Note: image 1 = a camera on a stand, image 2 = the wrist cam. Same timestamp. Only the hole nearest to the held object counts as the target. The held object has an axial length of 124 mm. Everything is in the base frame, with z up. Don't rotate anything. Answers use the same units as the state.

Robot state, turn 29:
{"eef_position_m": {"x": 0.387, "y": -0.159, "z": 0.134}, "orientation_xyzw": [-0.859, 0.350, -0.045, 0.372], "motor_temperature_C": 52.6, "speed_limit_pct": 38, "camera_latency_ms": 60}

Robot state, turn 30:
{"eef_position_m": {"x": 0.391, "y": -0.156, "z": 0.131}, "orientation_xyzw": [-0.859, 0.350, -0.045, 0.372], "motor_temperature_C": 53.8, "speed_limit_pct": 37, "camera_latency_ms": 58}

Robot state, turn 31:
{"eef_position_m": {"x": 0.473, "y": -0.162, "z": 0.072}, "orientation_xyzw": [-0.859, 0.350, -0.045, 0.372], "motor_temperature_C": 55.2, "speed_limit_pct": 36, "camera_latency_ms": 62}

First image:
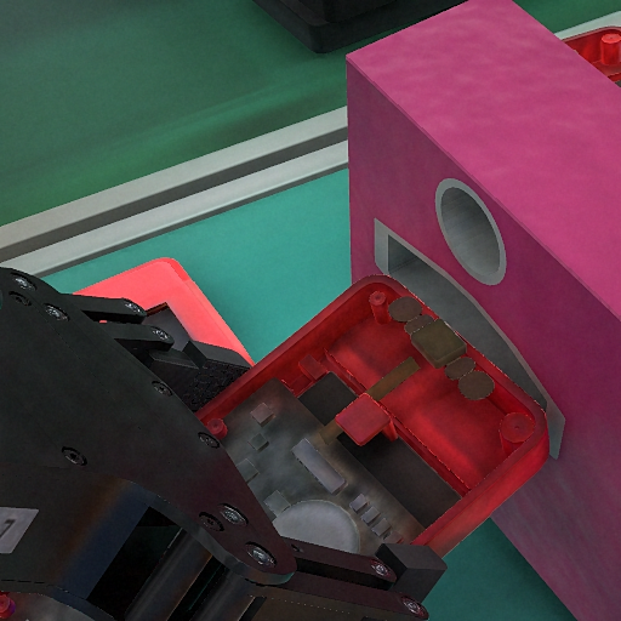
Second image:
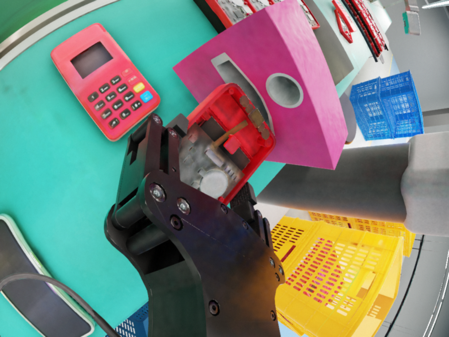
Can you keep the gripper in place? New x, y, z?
{"x": 0.473, "y": -0.162, "z": 0.072}

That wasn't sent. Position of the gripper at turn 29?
{"x": 0.387, "y": -0.159, "z": 0.134}
